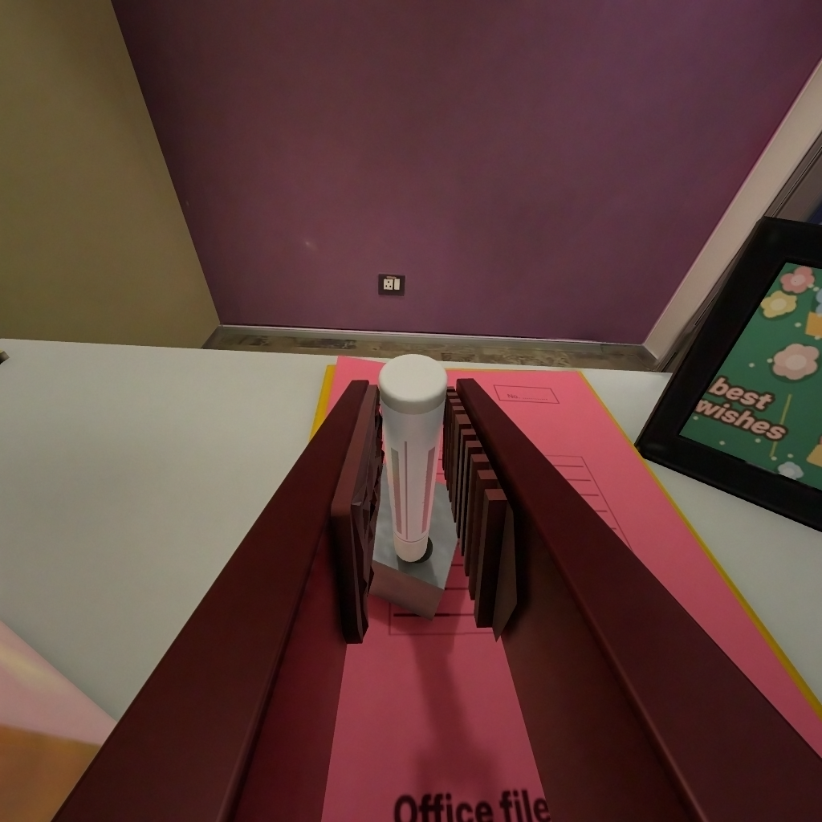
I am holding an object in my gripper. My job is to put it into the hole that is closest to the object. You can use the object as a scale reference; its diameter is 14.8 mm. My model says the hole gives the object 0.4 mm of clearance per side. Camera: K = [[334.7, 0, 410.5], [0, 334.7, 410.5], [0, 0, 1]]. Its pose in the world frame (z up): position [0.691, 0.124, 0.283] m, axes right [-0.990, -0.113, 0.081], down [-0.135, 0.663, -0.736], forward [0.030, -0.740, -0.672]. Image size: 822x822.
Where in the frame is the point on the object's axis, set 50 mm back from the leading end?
(411, 495)

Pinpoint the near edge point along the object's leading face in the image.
(407, 562)

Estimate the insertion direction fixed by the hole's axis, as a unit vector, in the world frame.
[0.00, 0.00, -1.00]

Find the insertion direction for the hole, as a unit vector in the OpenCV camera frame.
[-0.08, 0.74, 0.67]

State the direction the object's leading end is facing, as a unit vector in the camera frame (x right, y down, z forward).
[-0.01, 0.64, 0.77]

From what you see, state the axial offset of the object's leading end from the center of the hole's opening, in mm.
4.5 mm

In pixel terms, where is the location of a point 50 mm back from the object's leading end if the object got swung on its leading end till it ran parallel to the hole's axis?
(422, 478)

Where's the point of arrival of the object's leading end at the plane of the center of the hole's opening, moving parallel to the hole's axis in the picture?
(409, 549)

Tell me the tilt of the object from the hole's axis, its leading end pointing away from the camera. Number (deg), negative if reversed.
8

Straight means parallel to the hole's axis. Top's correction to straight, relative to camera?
8° away from the camera.

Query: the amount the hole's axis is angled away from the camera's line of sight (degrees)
26°

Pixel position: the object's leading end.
(410, 545)

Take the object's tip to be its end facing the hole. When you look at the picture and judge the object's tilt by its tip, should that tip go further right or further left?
The tip should go further left.

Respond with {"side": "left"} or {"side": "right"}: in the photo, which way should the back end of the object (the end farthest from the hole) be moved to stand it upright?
{"side": "right"}

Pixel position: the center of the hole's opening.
(416, 546)

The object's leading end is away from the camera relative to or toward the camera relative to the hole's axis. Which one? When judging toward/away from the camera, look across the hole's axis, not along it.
Toward

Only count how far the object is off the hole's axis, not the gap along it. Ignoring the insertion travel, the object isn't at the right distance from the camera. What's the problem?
It's too close to the camera.

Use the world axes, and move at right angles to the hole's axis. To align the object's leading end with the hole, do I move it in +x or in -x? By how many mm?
-x, 2.8 mm

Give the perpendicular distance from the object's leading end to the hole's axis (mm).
3.5 mm
